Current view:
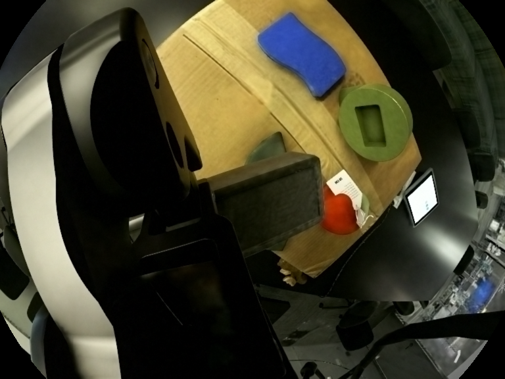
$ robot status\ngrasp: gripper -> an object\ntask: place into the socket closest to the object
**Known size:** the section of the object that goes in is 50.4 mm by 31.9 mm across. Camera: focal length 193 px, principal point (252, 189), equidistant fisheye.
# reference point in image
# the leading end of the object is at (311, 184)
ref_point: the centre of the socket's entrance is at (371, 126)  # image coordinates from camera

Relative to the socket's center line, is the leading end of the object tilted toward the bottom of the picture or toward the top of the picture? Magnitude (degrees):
Down, 2°

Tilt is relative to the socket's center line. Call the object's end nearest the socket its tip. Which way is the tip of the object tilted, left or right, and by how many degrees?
Right, 16 degrees

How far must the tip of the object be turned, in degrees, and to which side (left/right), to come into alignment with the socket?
16 degrees, left

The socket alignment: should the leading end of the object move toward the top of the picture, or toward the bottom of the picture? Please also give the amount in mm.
Down, 2.2 mm

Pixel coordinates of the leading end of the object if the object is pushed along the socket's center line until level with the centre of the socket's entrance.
(373, 125)

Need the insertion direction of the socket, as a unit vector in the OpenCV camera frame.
[0.75, -0.55, 0.36]

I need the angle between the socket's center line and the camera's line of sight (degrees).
30°

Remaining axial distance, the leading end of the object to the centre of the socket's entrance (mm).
124.2 mm

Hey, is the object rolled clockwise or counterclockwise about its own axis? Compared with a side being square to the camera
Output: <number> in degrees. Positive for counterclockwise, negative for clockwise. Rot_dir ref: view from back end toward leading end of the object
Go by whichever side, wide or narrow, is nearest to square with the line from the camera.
-27

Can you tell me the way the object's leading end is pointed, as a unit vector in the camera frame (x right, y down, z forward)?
[0.91, -0.34, 0.26]

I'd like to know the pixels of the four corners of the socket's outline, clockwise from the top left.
(354, 107), (378, 104), (387, 147), (364, 146)
